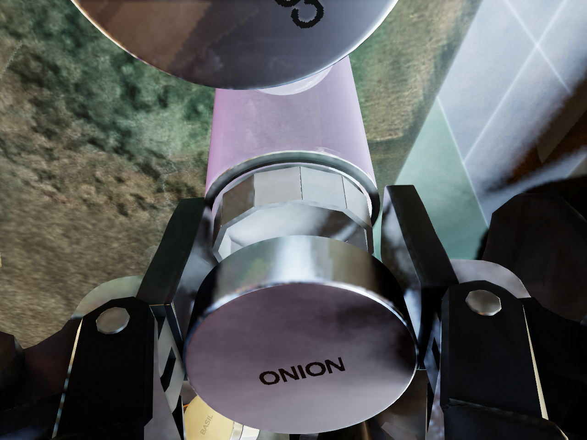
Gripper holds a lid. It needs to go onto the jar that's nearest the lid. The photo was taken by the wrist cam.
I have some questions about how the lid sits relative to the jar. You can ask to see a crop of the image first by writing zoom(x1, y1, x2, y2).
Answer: zoom(170, 120, 490, 440)
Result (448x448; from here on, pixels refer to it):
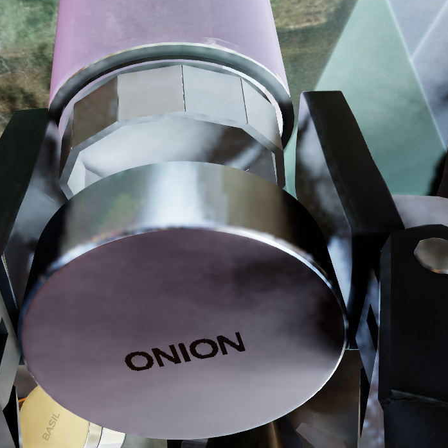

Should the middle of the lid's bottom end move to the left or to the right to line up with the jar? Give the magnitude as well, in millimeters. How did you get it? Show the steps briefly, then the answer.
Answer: Leading end at (181, 279), jar at (173, 184)
Gap along the axis ≈ 17.1 mm
Pushed straight on, it lands at (175, 183)
Its miss has a component of 2.3 px to the right
Scale that way ≈ 6.05 px/mm
Offset = 2.3 / 6.05 = 0.4 mm
Final answer: 0.4 mm left

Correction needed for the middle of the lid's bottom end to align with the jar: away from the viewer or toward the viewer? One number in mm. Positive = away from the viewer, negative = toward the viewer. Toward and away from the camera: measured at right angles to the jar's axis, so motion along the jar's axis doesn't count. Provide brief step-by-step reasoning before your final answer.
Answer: Leading end at (181, 279), jar at (173, 184)
Gap along the axis ≈ 17.1 mm
Pushed straight on, it lands at (175, 183)
Its miss has a component of 1.3 px toward the viewer
Scale that way ≈ 3.32 px/mm
Offset = 1.3 / 3.32 = 0.4 mm
Final answer: 0.4

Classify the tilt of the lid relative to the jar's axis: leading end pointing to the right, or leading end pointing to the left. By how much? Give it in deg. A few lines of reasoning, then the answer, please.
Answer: Leading end at (181, 279)
10 mm back along its center line: (182, 334)
If it were straight, that would be at (185, 346)
The difference has a component of 1.5 px to the left
At about 7.33 px/mm, that's 1.5 / 7.33 = 0.2 mm
Its back end leans asin(0.2 / 10) = 1° that way, so its leading end points to the right
Final answer: 1° right

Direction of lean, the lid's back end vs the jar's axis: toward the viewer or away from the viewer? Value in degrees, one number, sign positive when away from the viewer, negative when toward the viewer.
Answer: -19

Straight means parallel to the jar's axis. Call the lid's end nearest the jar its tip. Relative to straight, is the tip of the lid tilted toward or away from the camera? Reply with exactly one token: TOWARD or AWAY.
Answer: AWAY

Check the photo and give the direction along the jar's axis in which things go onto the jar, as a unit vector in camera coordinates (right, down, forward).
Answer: [-0.04, -0.79, 0.61]

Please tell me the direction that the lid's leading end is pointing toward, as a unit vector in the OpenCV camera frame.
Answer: [-0.01, -0.55, 0.83]

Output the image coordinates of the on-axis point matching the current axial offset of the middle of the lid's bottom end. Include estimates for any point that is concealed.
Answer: (178, 280)

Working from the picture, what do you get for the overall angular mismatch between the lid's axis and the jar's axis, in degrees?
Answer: 19
